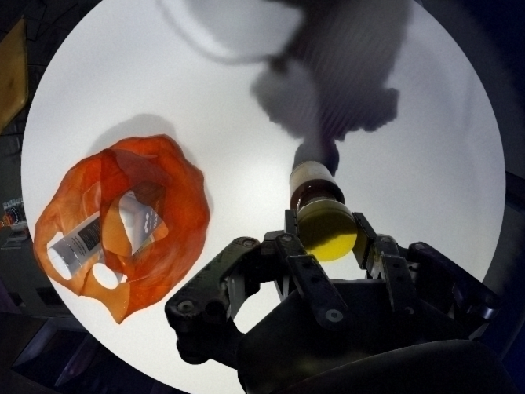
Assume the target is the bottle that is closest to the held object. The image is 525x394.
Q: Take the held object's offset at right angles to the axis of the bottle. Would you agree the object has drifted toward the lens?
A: Yes
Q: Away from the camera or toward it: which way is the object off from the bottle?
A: toward
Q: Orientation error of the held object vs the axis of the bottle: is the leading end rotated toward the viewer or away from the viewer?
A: Toward
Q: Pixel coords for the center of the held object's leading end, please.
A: (323, 225)
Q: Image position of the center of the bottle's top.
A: (321, 218)
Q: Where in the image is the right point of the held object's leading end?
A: (353, 217)
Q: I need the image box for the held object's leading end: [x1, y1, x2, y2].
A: [293, 199, 353, 247]
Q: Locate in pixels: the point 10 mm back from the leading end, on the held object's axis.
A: (325, 235)
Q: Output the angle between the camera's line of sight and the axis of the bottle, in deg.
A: 26.0
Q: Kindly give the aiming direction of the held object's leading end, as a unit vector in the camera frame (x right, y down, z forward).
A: [0.03, -0.60, 0.80]
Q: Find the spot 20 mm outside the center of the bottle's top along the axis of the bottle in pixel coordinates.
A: (324, 229)
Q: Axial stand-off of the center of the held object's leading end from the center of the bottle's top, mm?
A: 36.5 mm
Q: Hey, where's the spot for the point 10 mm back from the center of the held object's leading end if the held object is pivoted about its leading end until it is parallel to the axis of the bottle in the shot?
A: (325, 232)
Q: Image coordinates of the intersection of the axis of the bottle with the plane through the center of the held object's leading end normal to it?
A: (328, 241)
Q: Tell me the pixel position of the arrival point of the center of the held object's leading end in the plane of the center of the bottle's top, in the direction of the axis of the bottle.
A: (317, 204)
